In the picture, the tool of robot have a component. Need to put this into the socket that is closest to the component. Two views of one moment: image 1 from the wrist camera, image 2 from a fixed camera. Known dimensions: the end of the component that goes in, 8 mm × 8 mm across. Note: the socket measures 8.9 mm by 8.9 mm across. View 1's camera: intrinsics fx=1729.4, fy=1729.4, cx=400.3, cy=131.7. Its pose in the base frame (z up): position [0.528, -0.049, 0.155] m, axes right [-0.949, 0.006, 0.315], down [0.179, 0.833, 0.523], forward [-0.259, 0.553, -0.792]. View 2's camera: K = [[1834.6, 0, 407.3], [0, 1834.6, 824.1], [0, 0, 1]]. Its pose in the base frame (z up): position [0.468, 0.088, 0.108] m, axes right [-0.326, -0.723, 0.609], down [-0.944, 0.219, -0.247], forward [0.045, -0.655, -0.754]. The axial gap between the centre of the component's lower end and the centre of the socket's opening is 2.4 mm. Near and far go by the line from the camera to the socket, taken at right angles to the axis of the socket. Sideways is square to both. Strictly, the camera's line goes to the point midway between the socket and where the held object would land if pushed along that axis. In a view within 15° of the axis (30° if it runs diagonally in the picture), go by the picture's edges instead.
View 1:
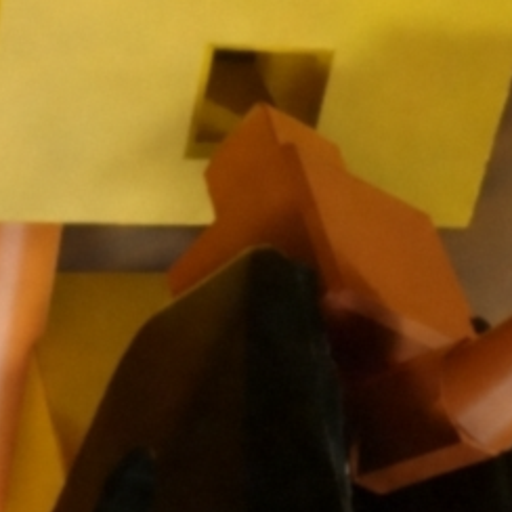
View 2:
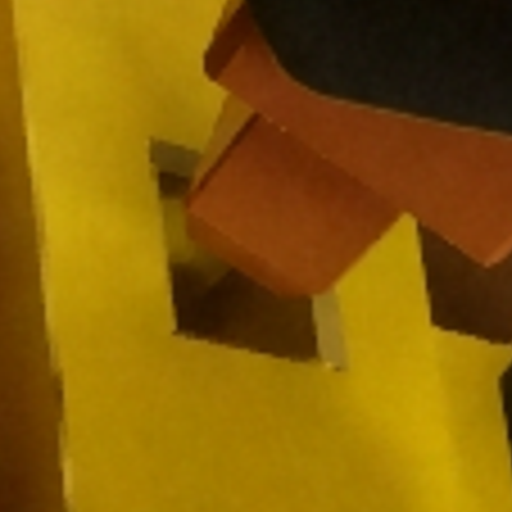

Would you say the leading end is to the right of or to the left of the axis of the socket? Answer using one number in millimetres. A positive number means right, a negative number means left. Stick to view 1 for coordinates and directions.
-0.9
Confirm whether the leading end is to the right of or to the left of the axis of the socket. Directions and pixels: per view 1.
left
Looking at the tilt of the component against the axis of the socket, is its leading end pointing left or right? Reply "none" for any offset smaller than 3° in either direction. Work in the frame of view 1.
right
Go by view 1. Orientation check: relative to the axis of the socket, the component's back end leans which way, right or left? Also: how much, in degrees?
5° left
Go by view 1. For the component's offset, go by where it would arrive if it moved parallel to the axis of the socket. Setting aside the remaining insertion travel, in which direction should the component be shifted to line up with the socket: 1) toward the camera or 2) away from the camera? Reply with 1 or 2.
1
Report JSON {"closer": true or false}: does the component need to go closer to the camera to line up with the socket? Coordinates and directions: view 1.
{"closer": true}
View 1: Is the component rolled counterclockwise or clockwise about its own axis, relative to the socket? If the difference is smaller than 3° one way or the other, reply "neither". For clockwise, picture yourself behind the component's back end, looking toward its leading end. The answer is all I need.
clockwise
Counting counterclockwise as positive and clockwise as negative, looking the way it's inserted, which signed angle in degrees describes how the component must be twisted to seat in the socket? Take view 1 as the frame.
26°
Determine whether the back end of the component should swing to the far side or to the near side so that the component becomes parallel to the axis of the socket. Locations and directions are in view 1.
near side
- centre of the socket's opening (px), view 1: (259, 104)
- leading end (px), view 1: (263, 138)
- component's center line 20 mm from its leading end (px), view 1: (318, 305)
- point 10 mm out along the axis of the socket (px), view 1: (291, 171)
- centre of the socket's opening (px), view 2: (250, 257)
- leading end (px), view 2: (248, 228)
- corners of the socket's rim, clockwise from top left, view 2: (158, 149), (314, 194), (338, 360), (179, 325)
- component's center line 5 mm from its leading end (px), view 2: (297, 170)
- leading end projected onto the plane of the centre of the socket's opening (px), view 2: (221, 252)
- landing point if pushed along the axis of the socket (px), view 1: (256, 122)
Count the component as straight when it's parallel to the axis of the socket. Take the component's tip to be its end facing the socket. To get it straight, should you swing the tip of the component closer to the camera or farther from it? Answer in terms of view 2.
closer
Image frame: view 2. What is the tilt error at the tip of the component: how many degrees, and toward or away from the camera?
2° away from the camera
